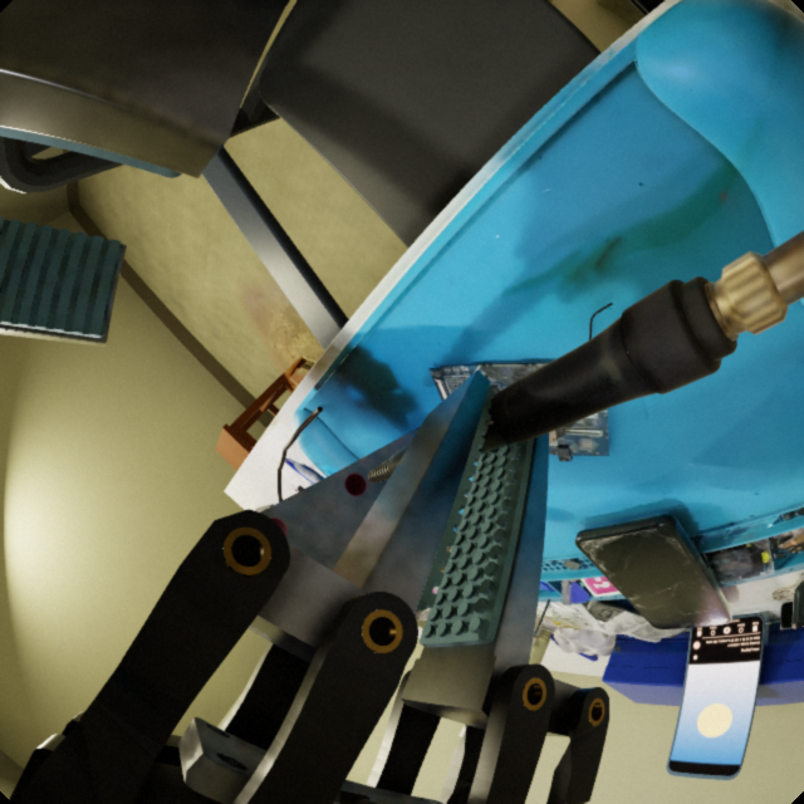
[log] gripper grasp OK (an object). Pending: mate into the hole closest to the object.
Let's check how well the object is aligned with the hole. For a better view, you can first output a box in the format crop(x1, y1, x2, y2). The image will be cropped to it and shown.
crop(290, 410, 420, 540)
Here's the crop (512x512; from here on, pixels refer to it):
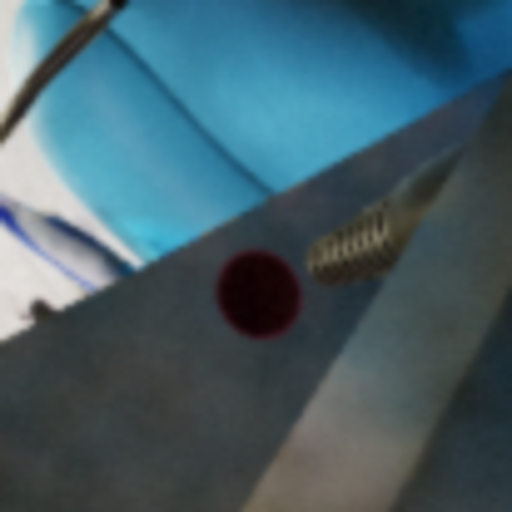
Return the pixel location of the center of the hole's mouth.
(259, 294)
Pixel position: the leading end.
(326, 264)
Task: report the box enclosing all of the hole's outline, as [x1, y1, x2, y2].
[220, 253, 298, 335]
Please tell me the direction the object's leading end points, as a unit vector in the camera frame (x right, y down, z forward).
[-0.38, 0.31, 0.87]
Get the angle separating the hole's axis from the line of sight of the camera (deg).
26
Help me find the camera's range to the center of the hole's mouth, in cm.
21.3 cm
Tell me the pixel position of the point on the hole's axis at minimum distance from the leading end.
(317, 269)
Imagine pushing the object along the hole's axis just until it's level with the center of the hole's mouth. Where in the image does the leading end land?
(268, 289)
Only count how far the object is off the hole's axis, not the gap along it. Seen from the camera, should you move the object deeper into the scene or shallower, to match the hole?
Shallower
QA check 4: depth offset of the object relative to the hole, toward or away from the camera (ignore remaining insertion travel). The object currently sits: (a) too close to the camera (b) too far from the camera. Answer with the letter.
b
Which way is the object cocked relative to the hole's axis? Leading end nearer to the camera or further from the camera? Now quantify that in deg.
9° further
